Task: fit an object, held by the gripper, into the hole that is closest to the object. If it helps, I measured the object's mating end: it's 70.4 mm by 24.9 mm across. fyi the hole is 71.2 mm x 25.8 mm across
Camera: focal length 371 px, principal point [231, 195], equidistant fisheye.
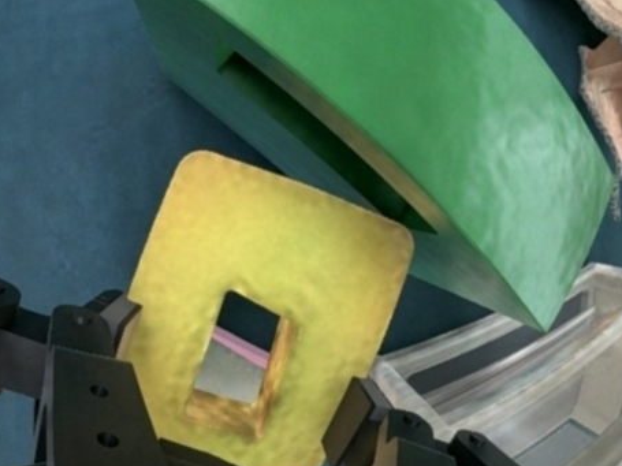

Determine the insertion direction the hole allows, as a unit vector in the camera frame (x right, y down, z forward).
[0.64, -0.77, 0.02]
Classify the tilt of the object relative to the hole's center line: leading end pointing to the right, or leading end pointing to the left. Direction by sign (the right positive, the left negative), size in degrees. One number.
-20
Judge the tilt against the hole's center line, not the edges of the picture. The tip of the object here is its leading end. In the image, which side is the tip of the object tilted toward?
Left
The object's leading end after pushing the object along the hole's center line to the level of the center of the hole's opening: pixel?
[321, 161]
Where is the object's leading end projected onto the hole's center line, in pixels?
[298, 177]
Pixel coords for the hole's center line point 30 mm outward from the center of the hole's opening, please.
[250, 236]
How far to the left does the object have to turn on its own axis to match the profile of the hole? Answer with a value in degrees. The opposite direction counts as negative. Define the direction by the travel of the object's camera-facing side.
-5
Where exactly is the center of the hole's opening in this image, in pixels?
[324, 145]
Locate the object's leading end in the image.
[299, 189]
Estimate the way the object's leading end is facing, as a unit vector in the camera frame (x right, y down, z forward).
[0.33, -0.94, 0.09]
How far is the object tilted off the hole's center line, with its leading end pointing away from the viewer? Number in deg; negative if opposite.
+2
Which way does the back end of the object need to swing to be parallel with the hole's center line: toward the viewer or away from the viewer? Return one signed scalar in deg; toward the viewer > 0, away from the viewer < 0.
-2
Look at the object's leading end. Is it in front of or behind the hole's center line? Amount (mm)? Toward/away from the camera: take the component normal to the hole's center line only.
Behind, 15.1 mm
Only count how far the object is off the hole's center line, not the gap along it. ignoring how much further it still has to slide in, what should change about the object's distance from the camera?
make it closer
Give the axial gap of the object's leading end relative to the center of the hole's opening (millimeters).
10.8 mm
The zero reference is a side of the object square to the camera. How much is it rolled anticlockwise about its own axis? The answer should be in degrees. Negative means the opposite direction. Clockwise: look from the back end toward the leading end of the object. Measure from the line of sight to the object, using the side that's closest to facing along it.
-9
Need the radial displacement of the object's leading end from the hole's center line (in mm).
15.3 mm
